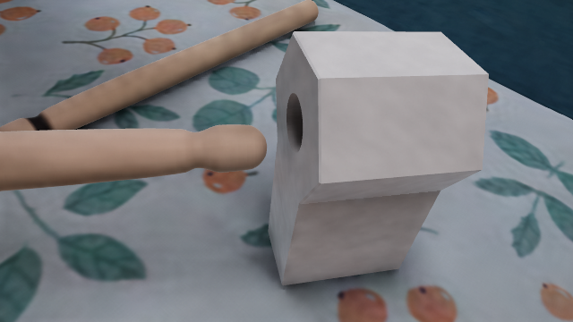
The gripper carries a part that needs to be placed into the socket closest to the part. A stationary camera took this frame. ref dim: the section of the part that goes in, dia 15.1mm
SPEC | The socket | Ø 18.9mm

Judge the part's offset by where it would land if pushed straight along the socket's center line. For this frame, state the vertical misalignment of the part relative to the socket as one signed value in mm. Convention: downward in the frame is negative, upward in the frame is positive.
-7 mm
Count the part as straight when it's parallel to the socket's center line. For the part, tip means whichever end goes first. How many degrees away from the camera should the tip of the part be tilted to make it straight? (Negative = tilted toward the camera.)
-2°
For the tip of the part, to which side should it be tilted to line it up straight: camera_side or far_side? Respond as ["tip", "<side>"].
["tip", "camera_side"]
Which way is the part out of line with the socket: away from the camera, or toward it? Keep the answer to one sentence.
It is out of line away from the camera.
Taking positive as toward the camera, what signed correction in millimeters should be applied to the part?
+7 mm
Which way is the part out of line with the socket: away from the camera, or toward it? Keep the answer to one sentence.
It is out of line away from the camera.
